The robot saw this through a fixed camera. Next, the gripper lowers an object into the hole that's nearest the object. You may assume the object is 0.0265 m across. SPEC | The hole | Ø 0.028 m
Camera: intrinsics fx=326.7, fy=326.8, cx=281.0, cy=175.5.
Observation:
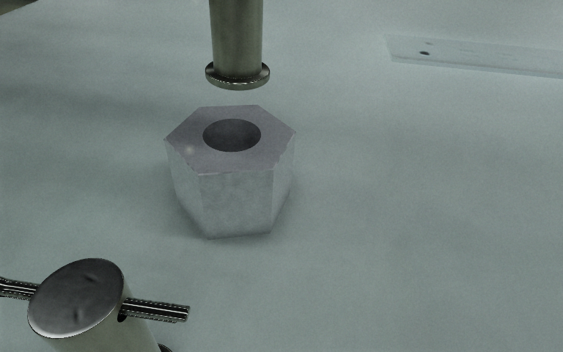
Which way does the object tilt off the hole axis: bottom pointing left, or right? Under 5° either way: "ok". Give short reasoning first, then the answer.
Bottom at (238,76)
20 mm back along its center line: (236,26)
If it were straight, that would be at (236,26)
The difference has a component of 0.6 px right
At about 2.68 px/mm, that's 0.6 / 2.68 = 0.2 mm
Its top leans asin(0.2 / 20) = 1° that way, so its bottom points left
Answer: ok
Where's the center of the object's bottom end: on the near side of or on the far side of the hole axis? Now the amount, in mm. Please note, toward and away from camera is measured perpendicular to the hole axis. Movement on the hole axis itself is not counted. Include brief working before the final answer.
Bottom at (238,76), hole at (232,134)
Gap along the axis ≈ 30.6 mm
Pushed straight in, it lands at (240,136)
Its miss has a component of 2.6 px to the near side
Scale that way ≈ 1.2 px/mm
Offset = 2.6 / 1.2 = 2.2 mm
Answer: 2.2 mm to the near side
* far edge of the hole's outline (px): (231,118)
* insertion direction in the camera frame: [-0.06, 0.74, 0.67]
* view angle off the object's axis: 65°
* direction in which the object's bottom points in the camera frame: [-0.07, 0.75, 0.66]
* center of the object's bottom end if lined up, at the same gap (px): (228,74)
